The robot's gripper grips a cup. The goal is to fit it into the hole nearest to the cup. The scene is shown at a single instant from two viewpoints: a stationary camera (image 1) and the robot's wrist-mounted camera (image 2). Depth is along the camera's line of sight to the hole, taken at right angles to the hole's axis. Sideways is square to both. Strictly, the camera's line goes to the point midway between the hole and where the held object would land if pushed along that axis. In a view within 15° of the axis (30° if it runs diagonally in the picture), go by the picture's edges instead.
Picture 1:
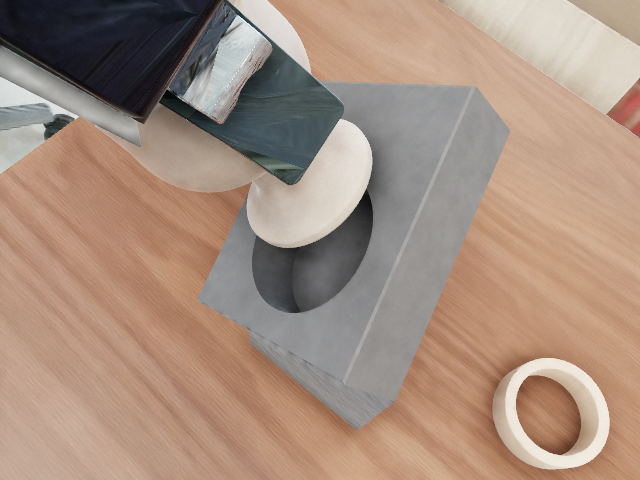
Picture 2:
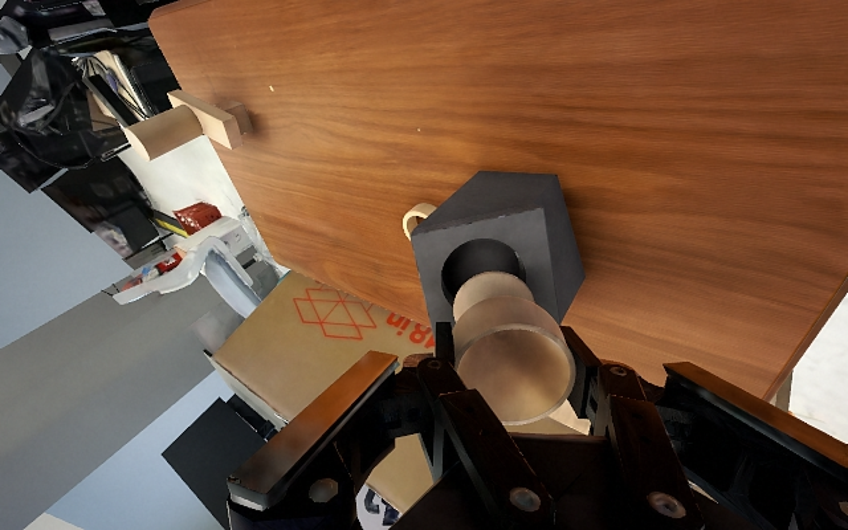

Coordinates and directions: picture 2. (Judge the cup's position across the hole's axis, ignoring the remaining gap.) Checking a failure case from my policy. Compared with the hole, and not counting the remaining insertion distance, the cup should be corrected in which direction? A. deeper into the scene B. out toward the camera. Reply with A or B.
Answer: B

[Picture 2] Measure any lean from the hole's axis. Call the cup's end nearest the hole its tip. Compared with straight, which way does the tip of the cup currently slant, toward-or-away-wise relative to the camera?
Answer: Toward the camera

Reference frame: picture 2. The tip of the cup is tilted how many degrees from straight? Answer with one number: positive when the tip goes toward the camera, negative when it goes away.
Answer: +6.8°
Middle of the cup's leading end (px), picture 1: (311, 186)
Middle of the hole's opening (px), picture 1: (308, 237)
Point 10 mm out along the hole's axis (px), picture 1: (285, 224)
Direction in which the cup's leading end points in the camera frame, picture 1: [0.56, 0.47, 0.68]
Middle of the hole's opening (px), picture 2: (483, 280)
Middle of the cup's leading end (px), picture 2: (492, 306)
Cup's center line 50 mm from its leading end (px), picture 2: (509, 365)
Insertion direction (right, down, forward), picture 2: [0.06, -0.24, 0.97]
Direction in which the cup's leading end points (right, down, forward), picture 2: [0.05, -0.36, 0.93]
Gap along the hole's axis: 0.005 m
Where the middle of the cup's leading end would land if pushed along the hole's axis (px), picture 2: (491, 303)
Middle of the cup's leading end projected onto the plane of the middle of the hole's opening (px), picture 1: (322, 193)
